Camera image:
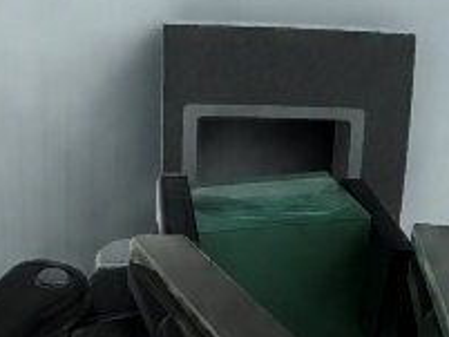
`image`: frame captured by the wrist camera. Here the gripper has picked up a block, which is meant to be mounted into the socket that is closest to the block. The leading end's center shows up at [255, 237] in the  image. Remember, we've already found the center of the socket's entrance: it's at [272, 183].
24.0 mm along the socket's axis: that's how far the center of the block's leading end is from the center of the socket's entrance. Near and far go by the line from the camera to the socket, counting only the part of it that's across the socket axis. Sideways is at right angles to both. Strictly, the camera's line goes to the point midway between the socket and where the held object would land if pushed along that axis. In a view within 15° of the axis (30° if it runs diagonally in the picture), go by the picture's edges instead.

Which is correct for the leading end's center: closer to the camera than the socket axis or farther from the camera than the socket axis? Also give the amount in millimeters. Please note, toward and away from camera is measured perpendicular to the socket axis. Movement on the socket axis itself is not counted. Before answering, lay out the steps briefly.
Leading end at [255, 237], socket at [272, 183]
Gap along the axis ≈ 24.0 mm
Pushed straight in, it lands at [243, 207]
Its miss has a component of 9.4 px farther from the camera
Scale that way ≈ 3.44 px/mm
Offset = 9.4 / 3.44 = 2.7 mm
Answer: Farther, 2.7 mm

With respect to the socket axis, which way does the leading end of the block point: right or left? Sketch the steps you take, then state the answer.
Leading end at [255, 237]
30 mm back along its center line: [278, 284]
If it were straight, that would be at [273, 285]
The difference has a component of 4.6 px right
At about 4.79 px/mm, that's 4.6 / 4.79 = 1.0 mm
Its tail end leans asin(1.0 / 30) = 2° that way, so its leading end points left
Answer: Left

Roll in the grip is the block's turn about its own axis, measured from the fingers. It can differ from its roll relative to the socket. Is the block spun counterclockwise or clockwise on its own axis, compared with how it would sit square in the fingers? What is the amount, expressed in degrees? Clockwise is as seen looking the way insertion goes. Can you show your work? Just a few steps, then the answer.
Across its leading end, its midline runs from [180, 243] to [327, 230]
Square in the fingers, that would run from [180, 235] to [327, 237]
So it's rolled about 6° counterclockwise
Answer: Counterclockwise, 6 deg

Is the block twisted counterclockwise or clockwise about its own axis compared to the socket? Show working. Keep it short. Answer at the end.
Across its leading end, its midline runs from [180, 243] to [327, 230]
Matched to the socket, that would run from [180, 236] to [327, 237]
So it's rolled about 5° counterclockwise
Answer: Counterclockwise
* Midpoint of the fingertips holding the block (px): [261, 211]
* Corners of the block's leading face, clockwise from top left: [176, 182], [327, 170], [327, 287], [183, 301]
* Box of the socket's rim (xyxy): [193, 115, 351, 246]
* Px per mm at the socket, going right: 3.6
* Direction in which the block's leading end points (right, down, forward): [0.04, -0.28, 0.96]
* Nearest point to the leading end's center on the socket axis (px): [287, 209]
